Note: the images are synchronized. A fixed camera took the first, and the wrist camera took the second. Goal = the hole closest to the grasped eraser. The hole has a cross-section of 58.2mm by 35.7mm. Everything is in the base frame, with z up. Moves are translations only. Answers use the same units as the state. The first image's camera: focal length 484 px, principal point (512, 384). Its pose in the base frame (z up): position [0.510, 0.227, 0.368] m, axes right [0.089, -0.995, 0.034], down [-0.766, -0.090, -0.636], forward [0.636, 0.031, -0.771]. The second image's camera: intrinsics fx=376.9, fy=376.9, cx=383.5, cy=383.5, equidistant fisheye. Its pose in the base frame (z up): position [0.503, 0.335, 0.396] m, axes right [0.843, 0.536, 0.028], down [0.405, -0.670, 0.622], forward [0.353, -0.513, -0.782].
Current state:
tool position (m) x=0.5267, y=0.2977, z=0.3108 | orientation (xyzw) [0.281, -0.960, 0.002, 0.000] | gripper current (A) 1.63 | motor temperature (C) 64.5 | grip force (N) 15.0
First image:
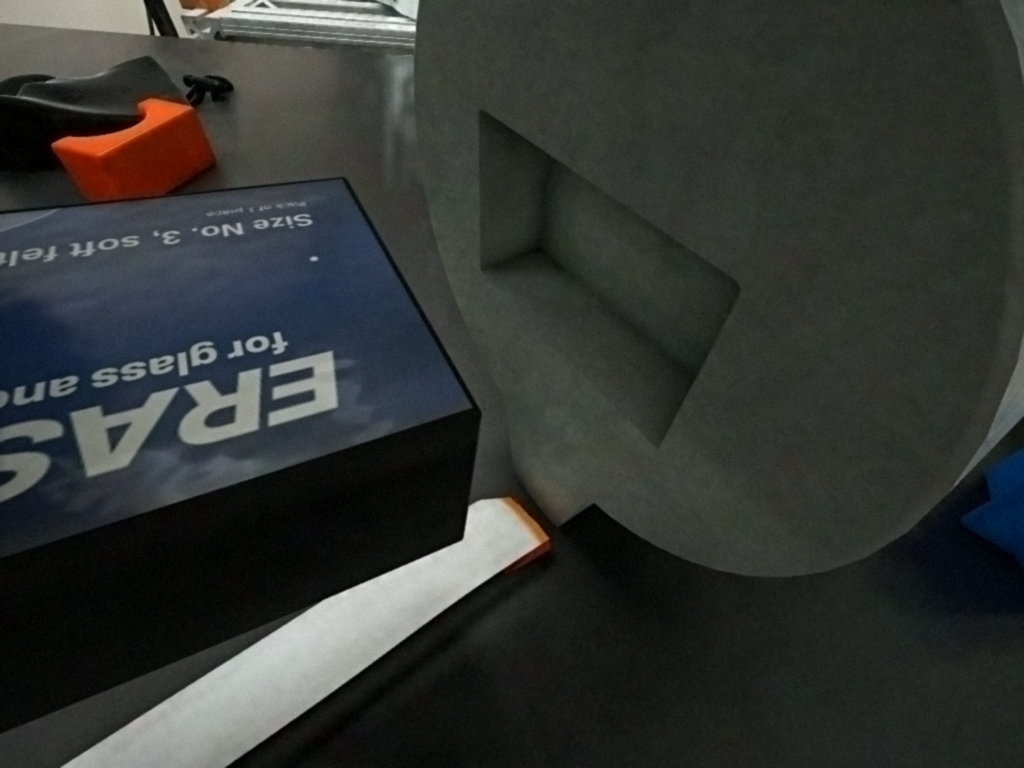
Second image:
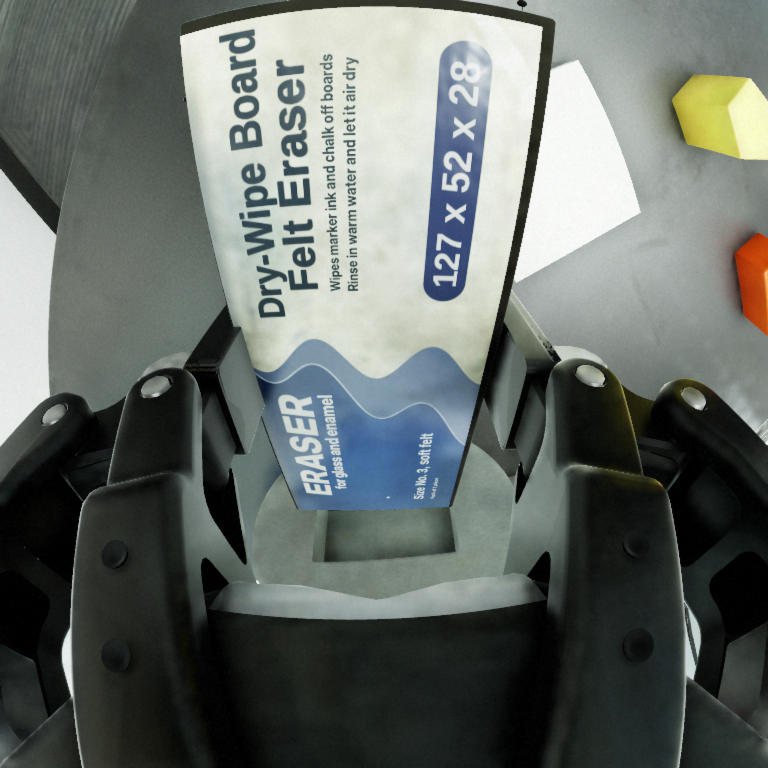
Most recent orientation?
[0.281, -0.960, 0.002, 0.000]
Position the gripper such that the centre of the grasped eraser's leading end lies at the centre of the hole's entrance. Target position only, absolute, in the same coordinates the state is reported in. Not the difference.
x=0.5461, y=0.2734, z=0.3119
